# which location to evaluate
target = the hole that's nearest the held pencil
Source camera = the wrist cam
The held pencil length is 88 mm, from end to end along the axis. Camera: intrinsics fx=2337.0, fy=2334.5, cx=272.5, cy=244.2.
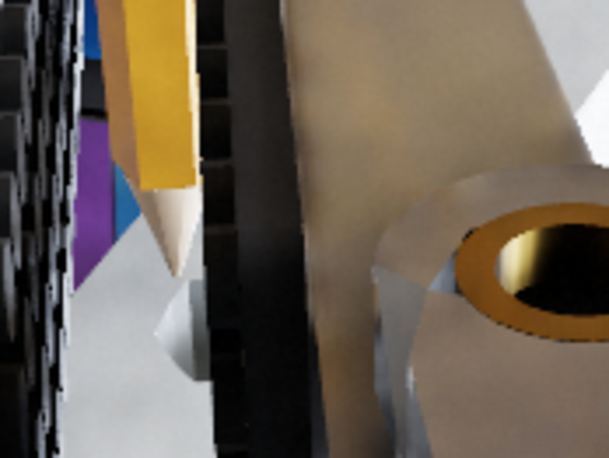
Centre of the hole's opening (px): (227, 328)
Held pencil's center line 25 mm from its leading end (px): (156, 9)
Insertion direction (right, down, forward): [0.01, 0.60, 0.80]
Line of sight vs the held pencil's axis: 43.4°
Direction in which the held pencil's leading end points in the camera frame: [0.02, 0.69, 0.72]
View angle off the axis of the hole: 35.1°
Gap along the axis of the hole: 2 mm
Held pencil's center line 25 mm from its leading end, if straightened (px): (157, 42)
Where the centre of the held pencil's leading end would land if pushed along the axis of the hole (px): (177, 292)

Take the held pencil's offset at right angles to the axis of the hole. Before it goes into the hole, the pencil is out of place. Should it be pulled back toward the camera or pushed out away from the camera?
Pulled back

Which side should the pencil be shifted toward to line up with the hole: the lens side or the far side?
the lens side

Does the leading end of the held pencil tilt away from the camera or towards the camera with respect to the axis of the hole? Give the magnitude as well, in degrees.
Towards, 6.8°

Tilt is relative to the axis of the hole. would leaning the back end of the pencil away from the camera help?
no
